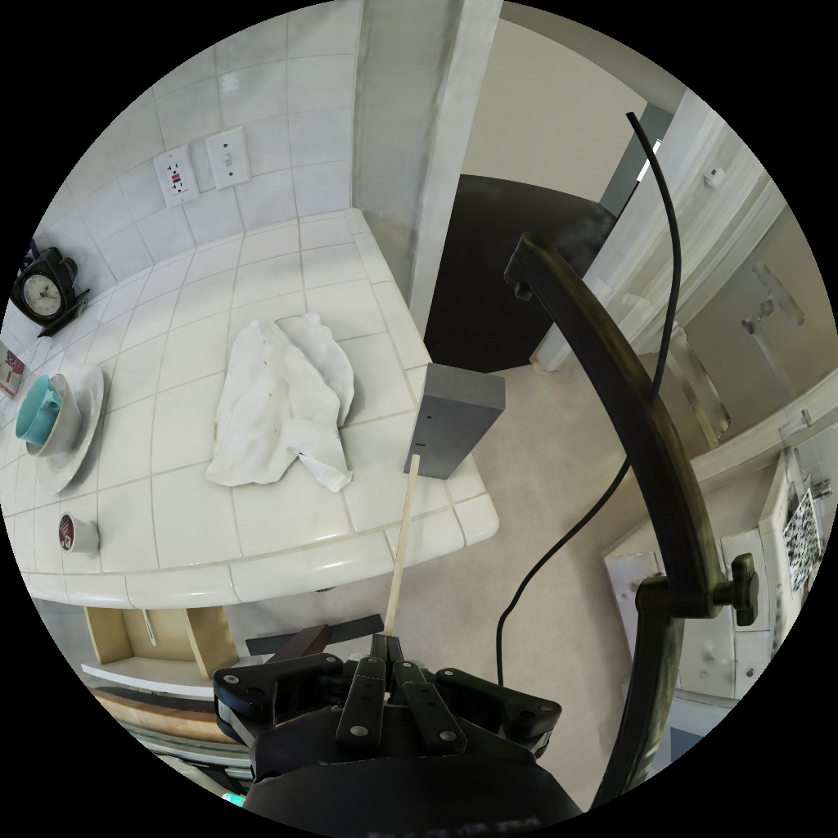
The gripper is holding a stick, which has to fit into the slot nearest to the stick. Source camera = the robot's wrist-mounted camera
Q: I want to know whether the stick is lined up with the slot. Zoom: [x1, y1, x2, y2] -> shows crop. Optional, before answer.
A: [350, 390, 450, 490]
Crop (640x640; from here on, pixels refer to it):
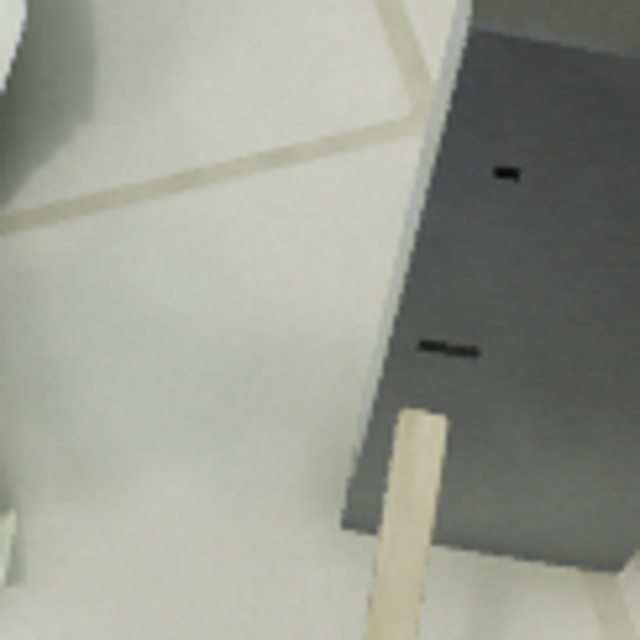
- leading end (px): x=423, y=413
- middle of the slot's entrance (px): x=448, y=349
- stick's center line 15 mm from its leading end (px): x=400, y=554
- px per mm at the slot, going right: 9.2
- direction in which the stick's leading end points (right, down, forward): [0.15, -0.89, 0.43]
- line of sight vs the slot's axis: 69 degrees
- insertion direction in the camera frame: [0.14, -0.89, 0.44]
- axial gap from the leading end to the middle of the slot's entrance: 10.9 mm
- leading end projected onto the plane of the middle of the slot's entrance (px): x=438, y=316
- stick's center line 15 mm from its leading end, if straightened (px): x=402, y=554

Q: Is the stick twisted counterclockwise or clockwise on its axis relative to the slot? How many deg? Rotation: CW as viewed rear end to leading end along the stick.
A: Hard to tell from this view: somewhere between 48 degrees clockwise and 1 degree clockwise. I'd look again from closer, or from another side.

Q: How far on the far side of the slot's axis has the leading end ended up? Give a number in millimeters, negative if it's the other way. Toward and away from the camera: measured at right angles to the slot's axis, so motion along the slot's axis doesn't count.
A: -9.0

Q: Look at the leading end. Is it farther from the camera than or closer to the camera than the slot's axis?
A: closer
